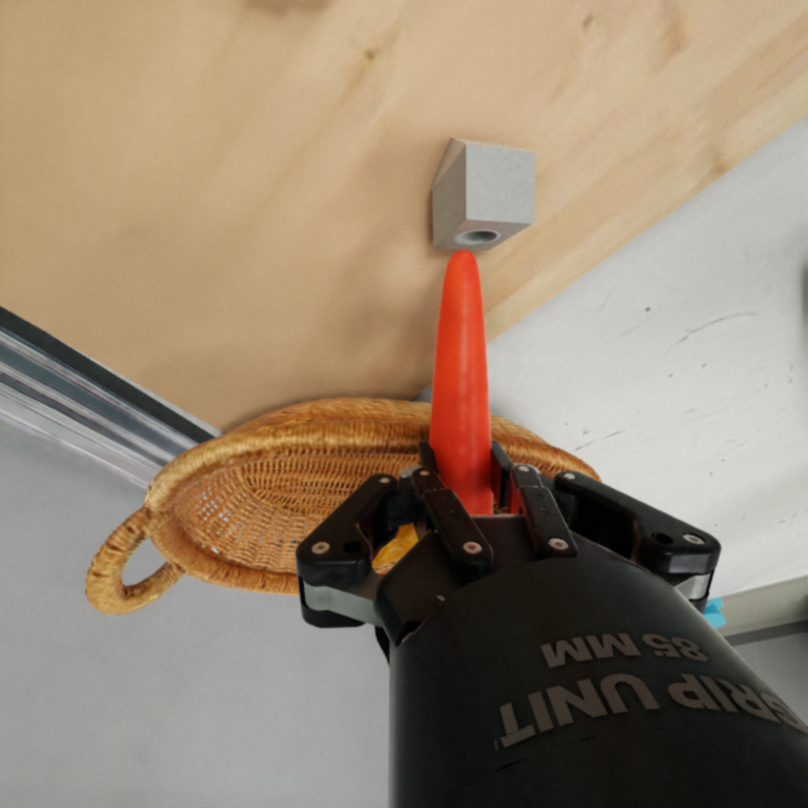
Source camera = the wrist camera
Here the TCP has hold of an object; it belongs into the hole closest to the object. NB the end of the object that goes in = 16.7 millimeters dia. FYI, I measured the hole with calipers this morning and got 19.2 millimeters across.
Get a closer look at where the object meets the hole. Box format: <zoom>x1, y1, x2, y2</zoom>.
<zoom>400, 200, 560, 360</zoom>
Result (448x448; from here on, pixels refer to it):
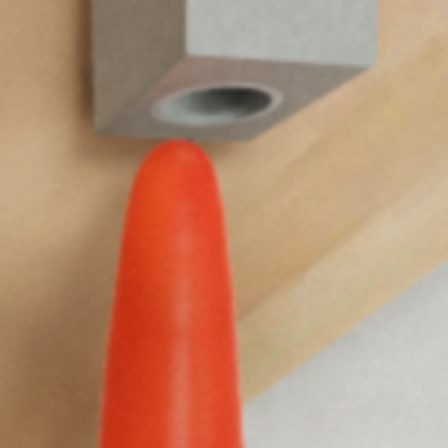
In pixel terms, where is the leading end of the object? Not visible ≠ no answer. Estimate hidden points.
(174, 139)
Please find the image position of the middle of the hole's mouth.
(216, 105)
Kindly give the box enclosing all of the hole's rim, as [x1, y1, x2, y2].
[161, 87, 272, 122]
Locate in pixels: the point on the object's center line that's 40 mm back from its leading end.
(176, 371)
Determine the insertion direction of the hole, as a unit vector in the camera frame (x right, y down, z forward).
[-0.03, -0.99, -0.14]
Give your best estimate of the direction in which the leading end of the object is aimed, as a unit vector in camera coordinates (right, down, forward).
[-0.05, -0.96, -0.26]
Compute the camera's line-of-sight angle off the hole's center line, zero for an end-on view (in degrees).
73°
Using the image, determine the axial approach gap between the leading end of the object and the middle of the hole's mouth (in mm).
5.8 mm
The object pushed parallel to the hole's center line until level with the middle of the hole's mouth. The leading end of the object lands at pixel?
(174, 104)
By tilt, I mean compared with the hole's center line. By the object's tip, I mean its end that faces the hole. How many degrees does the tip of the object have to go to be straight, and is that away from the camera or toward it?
7°, away from the camera
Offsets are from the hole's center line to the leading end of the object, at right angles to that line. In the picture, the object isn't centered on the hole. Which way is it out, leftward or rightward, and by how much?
Leftward, 7.2 mm
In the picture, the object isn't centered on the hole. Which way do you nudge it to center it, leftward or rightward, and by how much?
Rightward, 7.2 mm
